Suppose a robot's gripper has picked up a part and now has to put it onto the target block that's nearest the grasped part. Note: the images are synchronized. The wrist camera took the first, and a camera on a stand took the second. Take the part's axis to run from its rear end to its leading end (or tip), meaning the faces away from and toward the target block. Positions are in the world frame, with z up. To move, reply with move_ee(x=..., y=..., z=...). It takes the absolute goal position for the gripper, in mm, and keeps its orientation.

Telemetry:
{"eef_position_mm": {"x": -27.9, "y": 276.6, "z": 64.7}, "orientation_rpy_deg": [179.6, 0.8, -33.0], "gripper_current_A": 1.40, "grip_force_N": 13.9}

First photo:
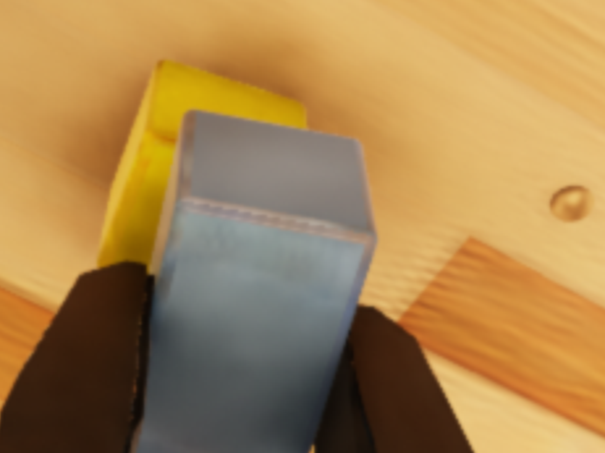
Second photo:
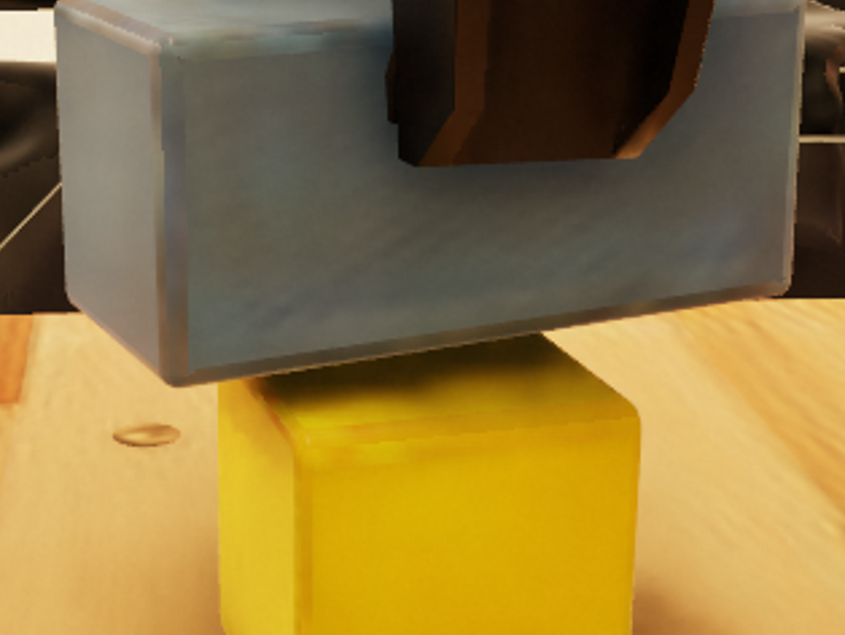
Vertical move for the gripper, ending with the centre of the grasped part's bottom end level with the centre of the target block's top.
move_ee(x=-27.9, y=276.6, z=61.1)

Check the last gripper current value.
1.40 A
